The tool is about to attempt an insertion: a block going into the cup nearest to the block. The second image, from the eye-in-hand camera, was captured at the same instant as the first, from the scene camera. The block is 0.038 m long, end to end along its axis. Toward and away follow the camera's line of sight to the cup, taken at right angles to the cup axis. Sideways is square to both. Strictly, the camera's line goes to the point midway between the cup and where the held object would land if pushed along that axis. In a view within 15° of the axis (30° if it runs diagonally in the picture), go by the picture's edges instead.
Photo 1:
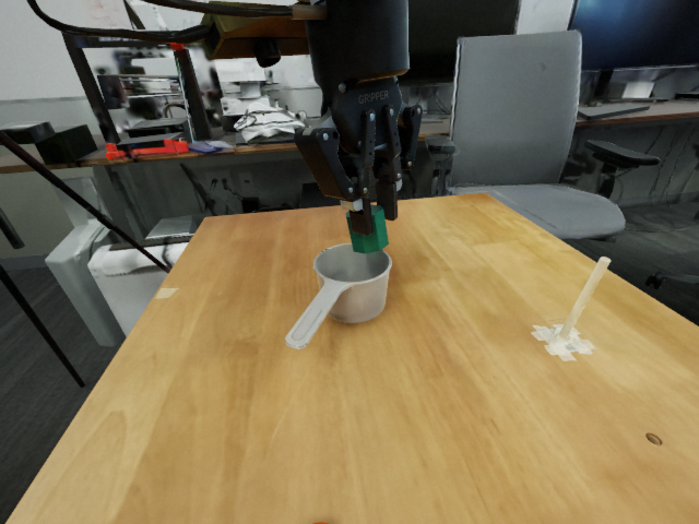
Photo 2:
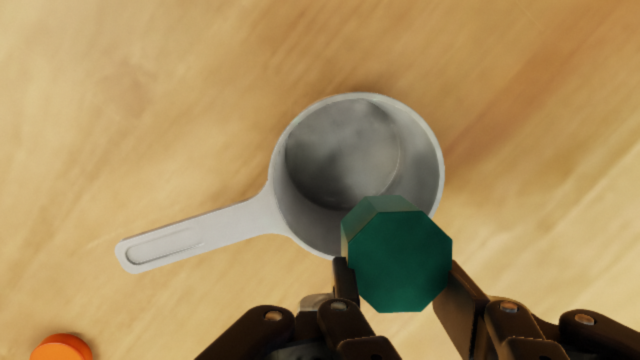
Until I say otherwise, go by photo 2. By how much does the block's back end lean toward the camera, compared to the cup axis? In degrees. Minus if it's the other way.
10.0

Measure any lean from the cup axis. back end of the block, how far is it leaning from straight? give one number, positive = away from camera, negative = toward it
-10.0°

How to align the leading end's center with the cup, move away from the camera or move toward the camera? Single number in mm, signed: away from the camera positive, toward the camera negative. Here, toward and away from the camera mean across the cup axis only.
-20.4
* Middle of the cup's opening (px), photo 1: [352, 261]
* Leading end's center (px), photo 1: [370, 245]
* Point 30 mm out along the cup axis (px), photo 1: [351, 236]
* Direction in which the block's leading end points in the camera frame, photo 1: [0.19, 0.88, 0.43]
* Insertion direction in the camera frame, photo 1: [0.04, 0.85, 0.52]
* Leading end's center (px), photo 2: [382, 236]
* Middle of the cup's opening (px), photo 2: [357, 182]
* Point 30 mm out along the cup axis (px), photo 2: [367, 203]
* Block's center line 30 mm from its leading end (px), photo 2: [396, 256]
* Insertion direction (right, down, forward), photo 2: [-0.06, -0.28, 0.96]
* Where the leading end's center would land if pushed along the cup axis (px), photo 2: [373, 218]
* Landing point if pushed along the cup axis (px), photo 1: [370, 263]
